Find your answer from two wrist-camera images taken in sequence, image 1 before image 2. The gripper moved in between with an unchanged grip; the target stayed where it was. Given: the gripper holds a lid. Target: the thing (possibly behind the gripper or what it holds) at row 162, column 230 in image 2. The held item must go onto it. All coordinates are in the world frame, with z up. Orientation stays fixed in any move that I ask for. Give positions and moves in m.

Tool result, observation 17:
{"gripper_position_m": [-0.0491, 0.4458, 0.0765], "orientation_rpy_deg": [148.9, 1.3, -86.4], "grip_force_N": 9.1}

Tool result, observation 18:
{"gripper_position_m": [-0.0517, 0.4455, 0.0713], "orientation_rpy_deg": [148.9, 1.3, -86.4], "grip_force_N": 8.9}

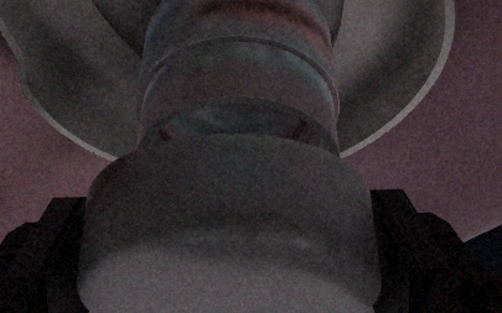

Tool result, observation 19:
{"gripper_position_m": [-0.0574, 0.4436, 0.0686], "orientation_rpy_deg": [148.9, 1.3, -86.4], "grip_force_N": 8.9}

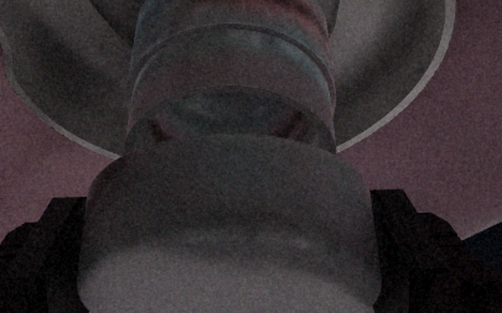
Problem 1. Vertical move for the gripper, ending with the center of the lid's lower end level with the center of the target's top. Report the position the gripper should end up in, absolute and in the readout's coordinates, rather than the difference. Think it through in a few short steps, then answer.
Now at [-0.0574, 0.4436, 0.0686]
Move by [0.0000, 0.0000, -0.0135]
x: -0.0574 + 0.0000 = -0.0574
y: 0.4436 + 0.0000 = 0.4436
z: 0.0686 - 0.0135 = 0.0551
=> [-0.0574, 0.4436, 0.0551]
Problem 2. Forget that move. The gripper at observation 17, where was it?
[-0.0491, 0.4458, 0.0765]
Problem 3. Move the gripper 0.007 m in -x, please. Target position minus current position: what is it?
[-0.0070, 0.0000, 0.0000]
